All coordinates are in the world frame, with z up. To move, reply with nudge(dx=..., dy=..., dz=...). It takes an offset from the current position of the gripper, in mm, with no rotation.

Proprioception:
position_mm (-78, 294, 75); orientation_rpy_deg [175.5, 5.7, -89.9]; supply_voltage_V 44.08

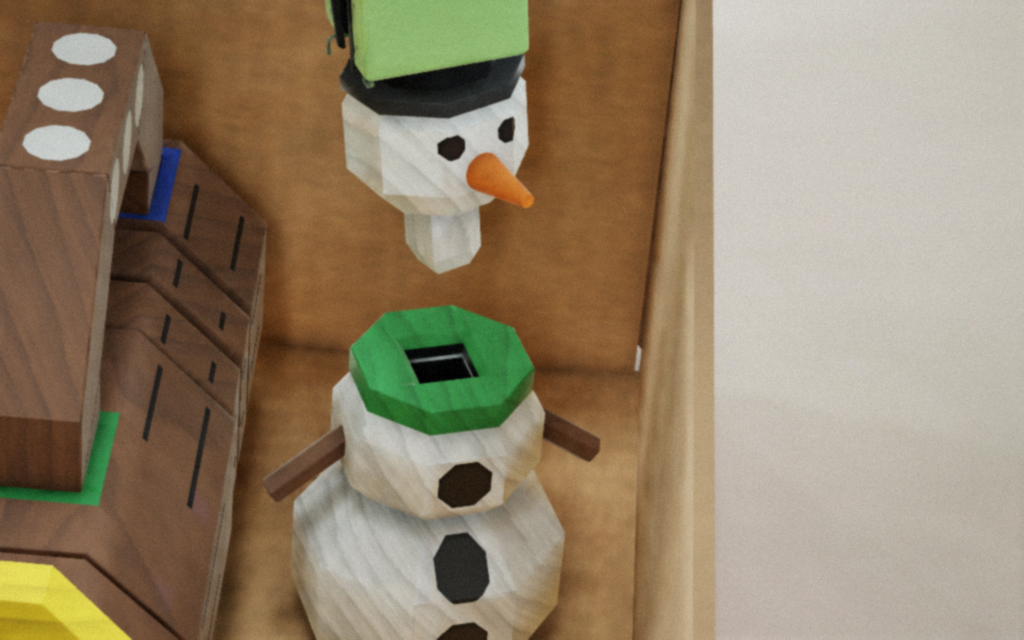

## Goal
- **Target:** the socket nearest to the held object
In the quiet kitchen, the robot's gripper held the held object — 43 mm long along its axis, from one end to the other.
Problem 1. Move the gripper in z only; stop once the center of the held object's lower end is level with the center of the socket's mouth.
nudge(dx=0, dy=0, dz=-15)
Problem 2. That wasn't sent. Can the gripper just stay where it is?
nudge(dx=0, dy=0, dz=0)
